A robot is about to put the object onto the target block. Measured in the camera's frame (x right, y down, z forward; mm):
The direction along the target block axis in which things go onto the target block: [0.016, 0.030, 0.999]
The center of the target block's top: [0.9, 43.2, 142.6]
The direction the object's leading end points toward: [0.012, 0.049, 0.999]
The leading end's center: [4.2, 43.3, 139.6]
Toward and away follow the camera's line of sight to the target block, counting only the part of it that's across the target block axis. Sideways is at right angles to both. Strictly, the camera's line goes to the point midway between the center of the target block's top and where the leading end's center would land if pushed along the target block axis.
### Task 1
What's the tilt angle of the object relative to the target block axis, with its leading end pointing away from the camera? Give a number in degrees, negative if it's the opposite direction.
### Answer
1

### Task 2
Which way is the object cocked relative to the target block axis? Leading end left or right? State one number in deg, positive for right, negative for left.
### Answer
0

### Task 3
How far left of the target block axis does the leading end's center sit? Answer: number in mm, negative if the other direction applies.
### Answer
-3.3
